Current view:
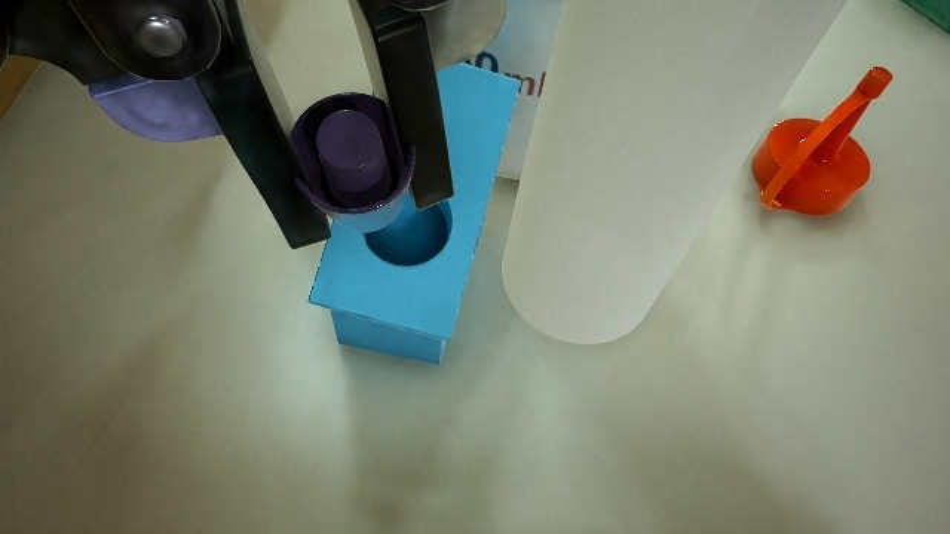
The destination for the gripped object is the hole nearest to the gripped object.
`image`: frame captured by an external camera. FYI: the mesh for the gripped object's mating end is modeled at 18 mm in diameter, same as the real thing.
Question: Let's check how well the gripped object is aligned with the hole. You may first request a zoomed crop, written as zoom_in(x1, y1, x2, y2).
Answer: zoom_in(250, 110, 490, 350)
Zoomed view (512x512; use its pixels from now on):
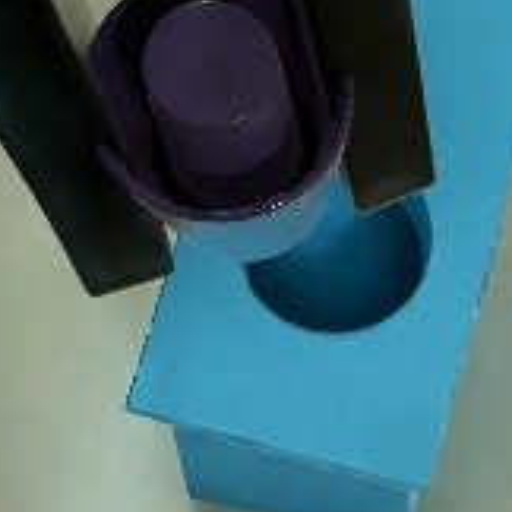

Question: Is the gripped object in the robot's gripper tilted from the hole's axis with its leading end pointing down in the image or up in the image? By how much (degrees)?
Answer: Down, 2 degrees

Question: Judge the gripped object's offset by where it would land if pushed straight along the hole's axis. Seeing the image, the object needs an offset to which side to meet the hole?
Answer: The right

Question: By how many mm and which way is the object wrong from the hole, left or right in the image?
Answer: 7.6 mm left
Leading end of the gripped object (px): (244, 175)
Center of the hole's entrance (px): (334, 235)
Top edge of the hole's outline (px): (335, 139)
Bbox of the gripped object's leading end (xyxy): [153, 90, 333, 263]
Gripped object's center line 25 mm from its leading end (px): (215, 79)
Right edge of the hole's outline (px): (432, 237)
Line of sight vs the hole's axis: 11 degrees
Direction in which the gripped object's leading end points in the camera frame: [-0.10, 0.14, 0.98]
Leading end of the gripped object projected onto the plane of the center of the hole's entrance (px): (263, 235)
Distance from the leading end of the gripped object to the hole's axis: 7.6 mm
